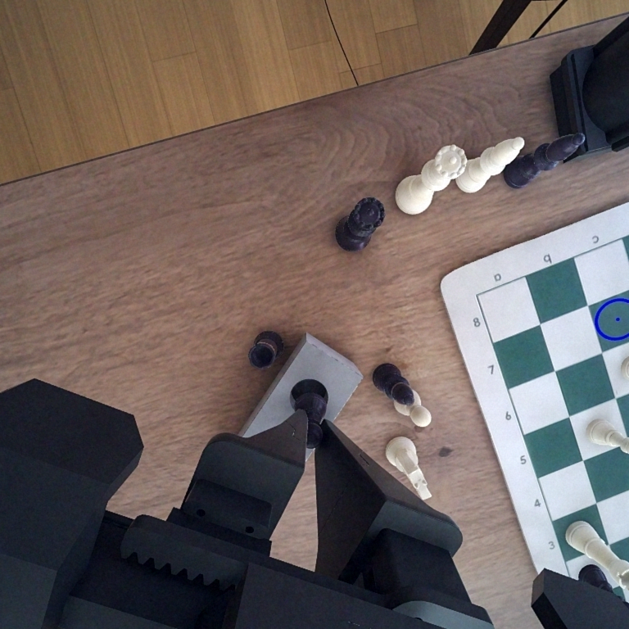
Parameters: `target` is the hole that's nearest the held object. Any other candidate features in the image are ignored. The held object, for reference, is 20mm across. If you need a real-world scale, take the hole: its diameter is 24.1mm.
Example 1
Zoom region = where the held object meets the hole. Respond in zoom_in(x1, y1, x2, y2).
zoom_in(240, 350, 360, 470)
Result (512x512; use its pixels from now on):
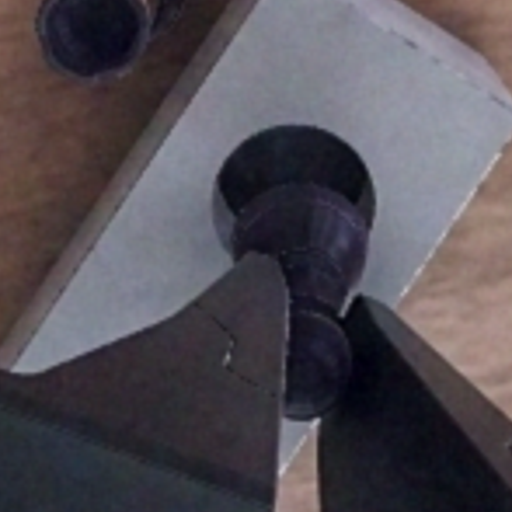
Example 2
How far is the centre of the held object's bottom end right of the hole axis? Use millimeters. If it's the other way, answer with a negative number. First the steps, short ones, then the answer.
Leading end at [299, 245], hole at [293, 204]
Gap along the axis ≈ 3.6 mm
Pushed straight in, it lands at [299, 234]
Its miss has a component of 4.0 px right
Scale that way ≈ 6.83 px/mm
Offset = 4.0 / 6.83 = 0.6 mm
Answer: 0.6
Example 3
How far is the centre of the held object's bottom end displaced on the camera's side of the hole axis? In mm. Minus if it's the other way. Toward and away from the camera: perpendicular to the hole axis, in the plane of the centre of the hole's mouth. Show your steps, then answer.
Leading end at [299, 245], hole at [293, 204]
Gap along the axis ≈ 3.6 mm
Pushed straight in, it lands at [299, 234]
Its miss has a component of 30.5 px farther from the camera
Scale that way ≈ 6.62 px/mm
Offset = 30.5 / 6.62 = 4.6 mm
Answer: -4.6
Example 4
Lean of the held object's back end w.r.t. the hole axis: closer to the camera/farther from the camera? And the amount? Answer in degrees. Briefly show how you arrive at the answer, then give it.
If it were straight, the held object would be seen about 24° from end-on
It's seen about 33° from end-on
Its back end leans 33 - 24 = 9° farther from the camera, so its leading end points closer to the camera
Answer: 9° farther
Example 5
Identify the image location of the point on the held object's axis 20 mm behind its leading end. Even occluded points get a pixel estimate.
[300, 335]
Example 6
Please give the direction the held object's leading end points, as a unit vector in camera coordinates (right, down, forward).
[-0.02, -0.24, 0.97]
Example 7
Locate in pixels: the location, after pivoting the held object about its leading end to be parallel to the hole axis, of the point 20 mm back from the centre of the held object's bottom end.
[303, 312]
